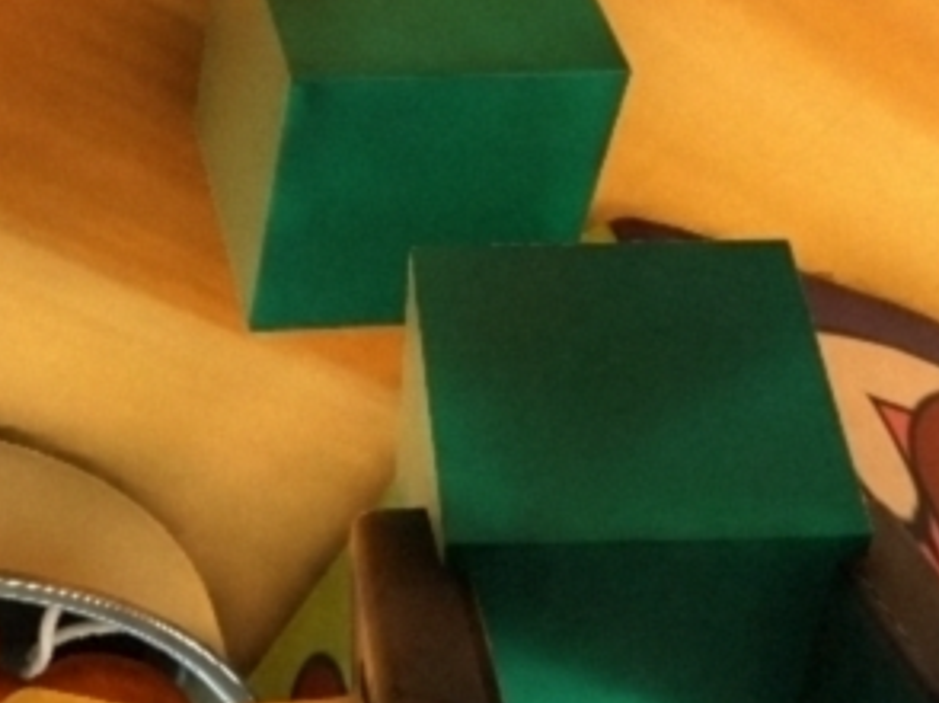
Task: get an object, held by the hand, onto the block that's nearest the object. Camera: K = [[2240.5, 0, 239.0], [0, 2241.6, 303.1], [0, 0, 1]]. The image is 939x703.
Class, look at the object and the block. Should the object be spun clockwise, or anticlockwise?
clockwise
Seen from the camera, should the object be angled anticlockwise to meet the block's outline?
No
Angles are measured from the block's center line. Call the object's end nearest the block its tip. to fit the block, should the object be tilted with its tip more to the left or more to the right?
left
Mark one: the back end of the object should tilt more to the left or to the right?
right
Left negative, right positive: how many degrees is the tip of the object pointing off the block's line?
9°
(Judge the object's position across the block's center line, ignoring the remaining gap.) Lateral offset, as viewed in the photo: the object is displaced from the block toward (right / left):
Right
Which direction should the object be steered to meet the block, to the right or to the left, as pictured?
It should be steered to the left.
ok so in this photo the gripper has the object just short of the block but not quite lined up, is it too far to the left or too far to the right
too far to the right
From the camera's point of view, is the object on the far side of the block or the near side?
The far side
